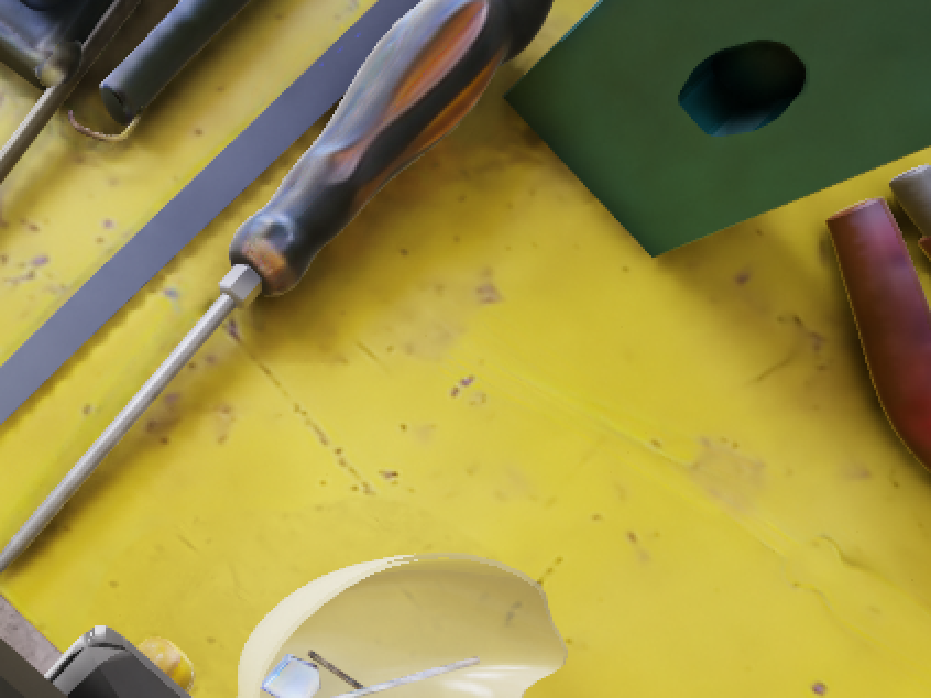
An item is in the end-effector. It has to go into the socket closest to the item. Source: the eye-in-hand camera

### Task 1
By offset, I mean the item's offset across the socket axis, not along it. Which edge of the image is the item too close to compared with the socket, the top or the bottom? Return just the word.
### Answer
bottom
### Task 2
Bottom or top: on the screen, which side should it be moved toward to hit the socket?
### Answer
top
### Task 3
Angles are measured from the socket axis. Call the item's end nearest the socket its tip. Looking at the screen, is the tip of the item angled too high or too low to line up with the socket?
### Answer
Too high
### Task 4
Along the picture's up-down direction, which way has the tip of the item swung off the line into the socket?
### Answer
Upward
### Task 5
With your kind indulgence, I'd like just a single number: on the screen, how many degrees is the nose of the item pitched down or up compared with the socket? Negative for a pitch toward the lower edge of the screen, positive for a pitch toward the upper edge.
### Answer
+4°
